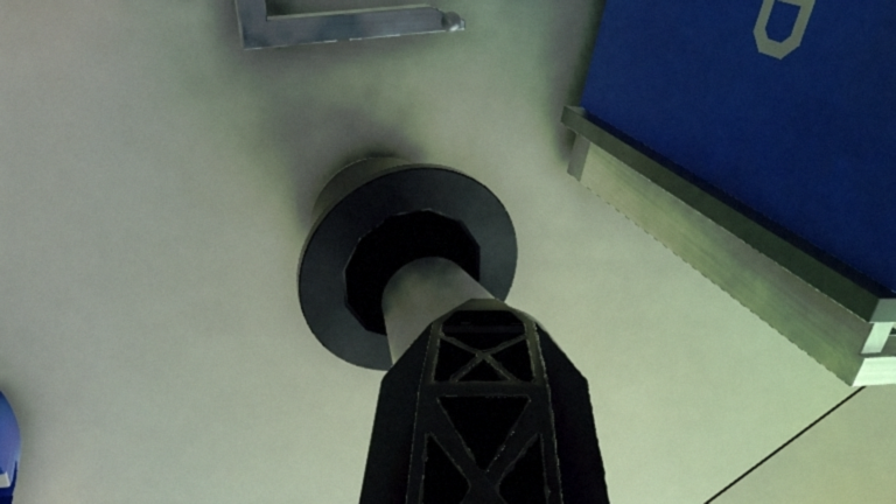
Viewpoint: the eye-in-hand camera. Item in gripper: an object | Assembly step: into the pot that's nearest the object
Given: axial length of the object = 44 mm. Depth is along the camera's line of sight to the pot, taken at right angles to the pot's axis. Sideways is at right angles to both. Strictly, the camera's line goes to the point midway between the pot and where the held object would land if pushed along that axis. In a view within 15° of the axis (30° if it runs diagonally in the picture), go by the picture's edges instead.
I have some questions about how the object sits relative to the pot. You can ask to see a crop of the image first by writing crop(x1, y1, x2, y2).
crop(270, 110, 570, 410)
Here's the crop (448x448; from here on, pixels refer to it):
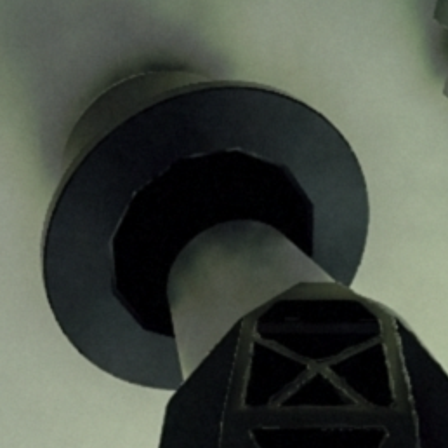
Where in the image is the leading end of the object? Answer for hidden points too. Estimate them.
[232, 279]
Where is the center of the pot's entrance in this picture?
[214, 248]
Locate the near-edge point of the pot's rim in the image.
[164, 171]
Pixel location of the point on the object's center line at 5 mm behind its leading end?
[242, 297]
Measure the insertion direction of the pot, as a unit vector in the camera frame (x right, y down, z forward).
[-0.34, -0.44, 0.83]
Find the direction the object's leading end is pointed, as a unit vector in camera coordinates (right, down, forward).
[-0.30, -0.44, 0.84]
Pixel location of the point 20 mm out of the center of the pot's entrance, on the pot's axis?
[260, 319]
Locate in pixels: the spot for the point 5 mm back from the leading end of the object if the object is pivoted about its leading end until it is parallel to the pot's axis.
[243, 296]
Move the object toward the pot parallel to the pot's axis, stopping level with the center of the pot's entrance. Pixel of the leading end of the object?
[228, 273]
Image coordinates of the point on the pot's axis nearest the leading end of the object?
[218, 254]
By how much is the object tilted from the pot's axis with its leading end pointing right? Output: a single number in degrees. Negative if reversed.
2
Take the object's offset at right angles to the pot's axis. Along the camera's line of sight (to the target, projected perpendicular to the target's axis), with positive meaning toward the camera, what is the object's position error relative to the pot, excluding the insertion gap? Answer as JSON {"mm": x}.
{"mm": -5.2}
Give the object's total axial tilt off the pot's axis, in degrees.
2°
